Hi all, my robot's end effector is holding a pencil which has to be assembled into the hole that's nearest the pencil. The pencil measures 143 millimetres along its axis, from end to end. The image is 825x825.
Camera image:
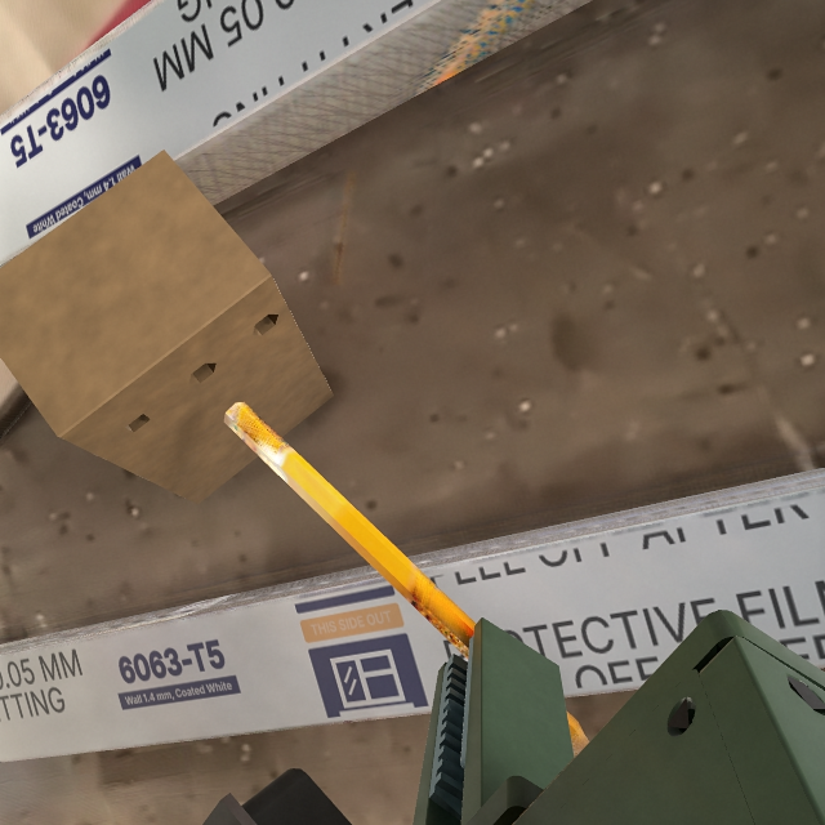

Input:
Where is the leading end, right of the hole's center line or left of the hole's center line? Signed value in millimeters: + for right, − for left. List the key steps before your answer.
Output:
Leading end at (233, 411), hole at (202, 373)
Gap along the axis ≈ 14.8 mm
Pushed straight in, it lands at (204, 375)
Its miss has a component of 0.5 px right
Scale that way ≈ 3.45 px/mm
Offset = 0.5 / 3.45 = 0.1 mm
Final answer: 0.1
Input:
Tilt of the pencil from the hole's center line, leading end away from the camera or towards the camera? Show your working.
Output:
If it were straight, the pencil would be seen about 69° from end-on
It's seen about 65° from end-on
Its back end leans 69 - 65 = 4° towards the camera, so its leading end points away from the camera
Final answer: Away
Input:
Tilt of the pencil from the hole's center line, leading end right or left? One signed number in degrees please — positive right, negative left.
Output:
-7
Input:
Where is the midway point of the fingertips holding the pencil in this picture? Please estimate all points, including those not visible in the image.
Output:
(498, 670)
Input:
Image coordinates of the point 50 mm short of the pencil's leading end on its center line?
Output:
(354, 528)
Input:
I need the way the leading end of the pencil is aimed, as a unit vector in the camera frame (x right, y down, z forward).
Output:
[-0.72, -0.64, 0.26]
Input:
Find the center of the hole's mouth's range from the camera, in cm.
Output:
24.4 cm
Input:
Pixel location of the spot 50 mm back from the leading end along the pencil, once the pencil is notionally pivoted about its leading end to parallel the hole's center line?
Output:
(339, 544)
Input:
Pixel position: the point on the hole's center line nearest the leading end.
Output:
(232, 410)
